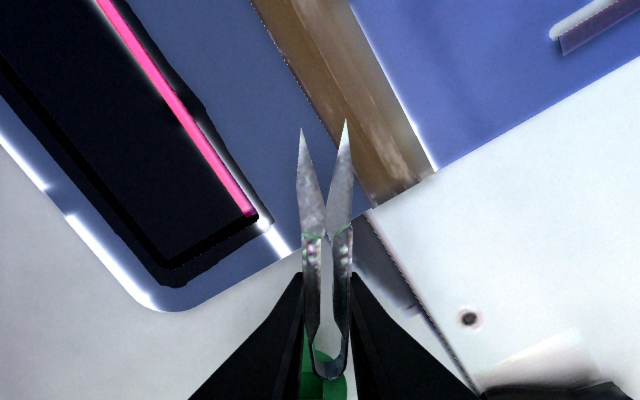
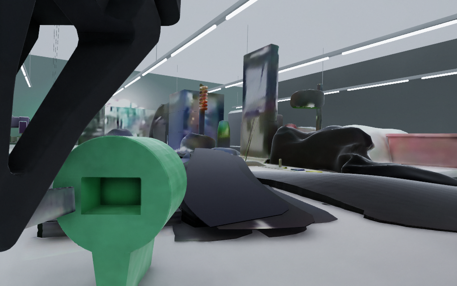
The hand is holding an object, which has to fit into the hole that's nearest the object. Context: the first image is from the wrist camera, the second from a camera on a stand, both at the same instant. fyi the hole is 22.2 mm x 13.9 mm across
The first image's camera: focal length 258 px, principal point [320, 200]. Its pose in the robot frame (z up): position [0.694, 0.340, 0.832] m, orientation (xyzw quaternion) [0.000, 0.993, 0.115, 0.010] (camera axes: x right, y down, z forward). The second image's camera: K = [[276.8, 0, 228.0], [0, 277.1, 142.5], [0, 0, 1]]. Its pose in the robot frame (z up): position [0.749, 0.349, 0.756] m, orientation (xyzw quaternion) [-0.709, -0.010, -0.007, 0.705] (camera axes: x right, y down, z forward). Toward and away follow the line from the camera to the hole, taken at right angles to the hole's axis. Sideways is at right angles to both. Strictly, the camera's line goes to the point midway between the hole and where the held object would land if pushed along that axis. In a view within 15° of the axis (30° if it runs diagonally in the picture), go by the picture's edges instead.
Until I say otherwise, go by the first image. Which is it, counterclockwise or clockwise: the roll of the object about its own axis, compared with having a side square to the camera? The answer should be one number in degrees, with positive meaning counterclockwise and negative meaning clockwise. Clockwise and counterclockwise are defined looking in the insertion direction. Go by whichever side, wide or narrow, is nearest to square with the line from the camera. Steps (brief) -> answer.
Across its leading end, its midline runs from [319, 373] to [337, 370]
Square to the camera, that would run from [319, 371] to [337, 372]
So it's rolled about 8° counterclockwise
Answer: 8
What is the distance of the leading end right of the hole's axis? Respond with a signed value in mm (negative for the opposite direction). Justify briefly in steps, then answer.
Leading end at [328, 372], hole at [299, 384]
Gap along the axis ≈ 7.6 mm
Pushed straight in, it lands at [328, 385]
Its miss has a component of 29.3 px right
Scale that way ≈ 2.14 px/mm
Offset = 29.3 / 2.14 = 13.7 mm
Answer: 13.7
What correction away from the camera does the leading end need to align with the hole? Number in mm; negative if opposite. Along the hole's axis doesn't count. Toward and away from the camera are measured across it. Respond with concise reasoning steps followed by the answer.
The first image: leading end at [328, 372], hole at [299, 384]
The second image: leading end at [61, 199], hole at [110, 195]
Let g be the gap along the axis, d the offset away from the first image's camera, and s the offset to the right in the first image
s ≈ 13.7 mm
In the first image it looks 3.8 mm out along the axis: 0.66 g + 0.75 d - 0.05 s = 3.8
In the second image it looks -6.0 mm across the axis (down is positive): 0.92 d - 0.39 s = -6.0
Solving: g = 7.6 mm, d = -0.7 mm
Answer: 0.7
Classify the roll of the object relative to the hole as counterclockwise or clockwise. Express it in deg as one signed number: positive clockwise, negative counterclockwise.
-6
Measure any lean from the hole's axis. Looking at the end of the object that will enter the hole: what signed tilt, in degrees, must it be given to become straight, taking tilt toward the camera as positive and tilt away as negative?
5°
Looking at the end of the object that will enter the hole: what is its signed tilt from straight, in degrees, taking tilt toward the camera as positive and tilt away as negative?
-5°
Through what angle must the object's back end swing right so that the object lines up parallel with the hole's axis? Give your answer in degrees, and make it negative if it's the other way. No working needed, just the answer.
1
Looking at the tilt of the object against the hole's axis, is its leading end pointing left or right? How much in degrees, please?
1 degree right
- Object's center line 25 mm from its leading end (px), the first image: [328, 329]
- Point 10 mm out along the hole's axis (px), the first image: [298, 367]
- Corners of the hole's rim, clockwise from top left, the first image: [277, 371], [322, 371], [323, 399], [272, 399]
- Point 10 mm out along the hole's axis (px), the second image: [98, 201]
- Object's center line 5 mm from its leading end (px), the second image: [52, 201]
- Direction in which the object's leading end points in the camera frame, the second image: [-0.01, 0.08, 1.00]
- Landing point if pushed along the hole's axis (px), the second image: [74, 195]
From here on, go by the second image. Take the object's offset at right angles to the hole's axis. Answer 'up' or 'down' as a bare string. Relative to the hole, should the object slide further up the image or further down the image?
down
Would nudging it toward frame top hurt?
Yes
